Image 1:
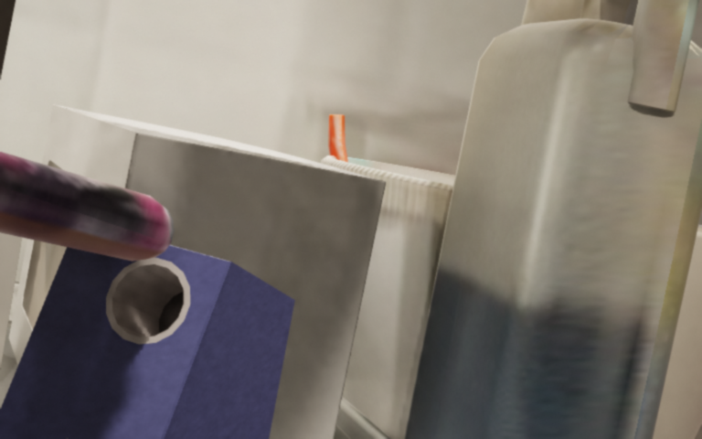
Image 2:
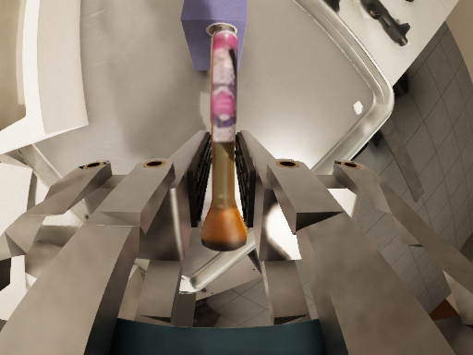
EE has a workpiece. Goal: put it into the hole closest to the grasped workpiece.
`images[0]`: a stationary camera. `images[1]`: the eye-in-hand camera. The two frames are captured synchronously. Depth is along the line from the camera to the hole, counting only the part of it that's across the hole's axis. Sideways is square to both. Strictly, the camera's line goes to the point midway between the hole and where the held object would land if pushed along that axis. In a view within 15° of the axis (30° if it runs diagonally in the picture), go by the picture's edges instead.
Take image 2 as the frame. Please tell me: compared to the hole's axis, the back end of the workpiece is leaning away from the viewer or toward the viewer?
Away
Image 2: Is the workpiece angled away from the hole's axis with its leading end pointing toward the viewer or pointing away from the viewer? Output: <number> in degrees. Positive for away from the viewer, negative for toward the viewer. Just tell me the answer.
-10
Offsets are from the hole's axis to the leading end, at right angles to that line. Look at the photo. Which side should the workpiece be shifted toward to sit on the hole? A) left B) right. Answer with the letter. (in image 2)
A
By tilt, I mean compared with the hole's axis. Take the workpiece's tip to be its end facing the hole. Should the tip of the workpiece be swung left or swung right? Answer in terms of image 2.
It should be swung right.
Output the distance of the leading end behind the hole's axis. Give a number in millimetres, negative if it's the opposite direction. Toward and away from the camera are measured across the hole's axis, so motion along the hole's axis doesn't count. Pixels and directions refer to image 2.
-13
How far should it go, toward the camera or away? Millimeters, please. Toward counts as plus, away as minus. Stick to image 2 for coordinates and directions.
-13 mm
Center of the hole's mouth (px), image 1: (147, 300)
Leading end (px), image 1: (148, 230)
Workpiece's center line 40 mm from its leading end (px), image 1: (16, 196)
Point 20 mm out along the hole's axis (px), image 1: (91, 272)
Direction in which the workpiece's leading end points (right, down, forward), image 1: [0.45, 0.16, 0.88]
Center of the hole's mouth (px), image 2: (221, 30)
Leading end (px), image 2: (224, 32)
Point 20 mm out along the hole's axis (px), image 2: (220, 53)
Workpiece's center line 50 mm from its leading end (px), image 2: (223, 107)
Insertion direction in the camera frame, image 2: [0.03, -1.00, -0.02]
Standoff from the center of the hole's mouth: 11 mm
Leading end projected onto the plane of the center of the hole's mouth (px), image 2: (225, 19)
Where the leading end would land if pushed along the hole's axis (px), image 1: (178, 247)
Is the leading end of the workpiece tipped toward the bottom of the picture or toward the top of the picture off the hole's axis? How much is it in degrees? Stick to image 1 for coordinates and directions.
Up, 10°
